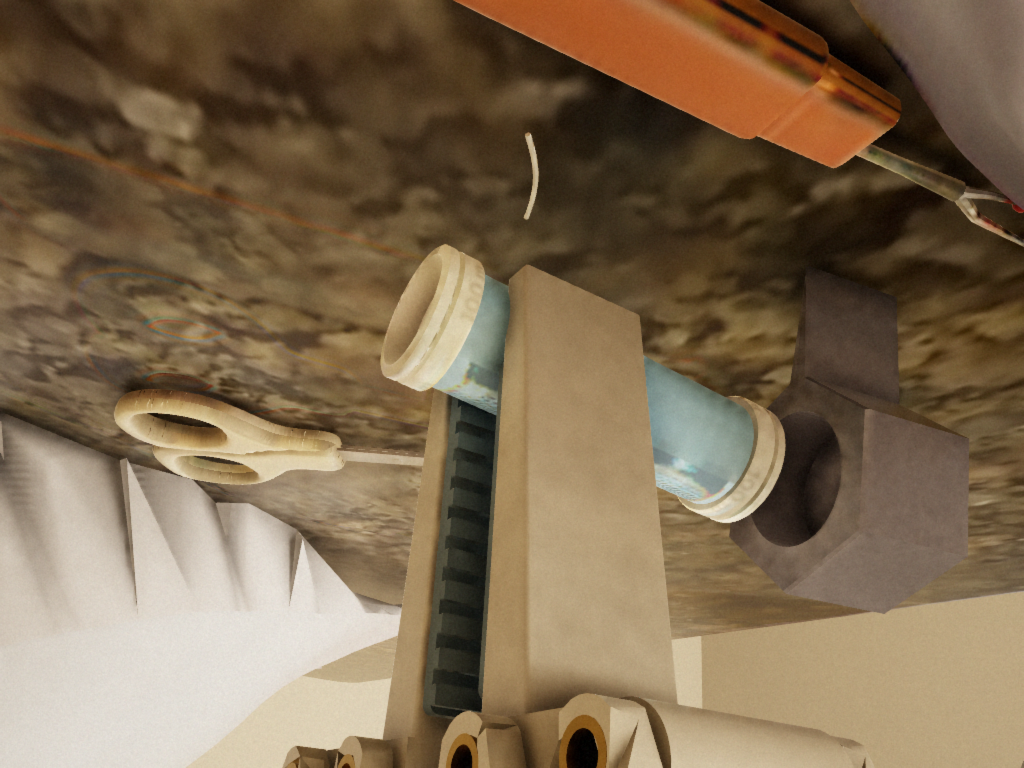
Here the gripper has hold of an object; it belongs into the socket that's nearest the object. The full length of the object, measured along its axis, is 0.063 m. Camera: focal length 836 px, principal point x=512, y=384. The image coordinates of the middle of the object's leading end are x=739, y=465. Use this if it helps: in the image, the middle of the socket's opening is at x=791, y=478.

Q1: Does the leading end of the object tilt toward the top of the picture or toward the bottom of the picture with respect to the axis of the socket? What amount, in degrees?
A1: down, 9.1°
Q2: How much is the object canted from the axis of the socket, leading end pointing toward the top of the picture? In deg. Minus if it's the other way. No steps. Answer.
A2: -9.1
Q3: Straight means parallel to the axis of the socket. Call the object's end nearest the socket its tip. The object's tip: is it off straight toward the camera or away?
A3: Away, by 4.0°.
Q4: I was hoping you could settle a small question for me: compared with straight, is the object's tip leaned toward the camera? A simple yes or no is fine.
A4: No
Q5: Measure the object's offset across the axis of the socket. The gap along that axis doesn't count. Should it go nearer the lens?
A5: Yes
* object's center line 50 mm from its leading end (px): x=478, y=341
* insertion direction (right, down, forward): [0.92, 0.25, 0.31]
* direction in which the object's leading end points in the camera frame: [0.84, 0.39, 0.37]
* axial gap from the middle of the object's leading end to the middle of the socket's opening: 5 mm
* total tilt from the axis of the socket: 9.9°
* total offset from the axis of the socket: 7 mm
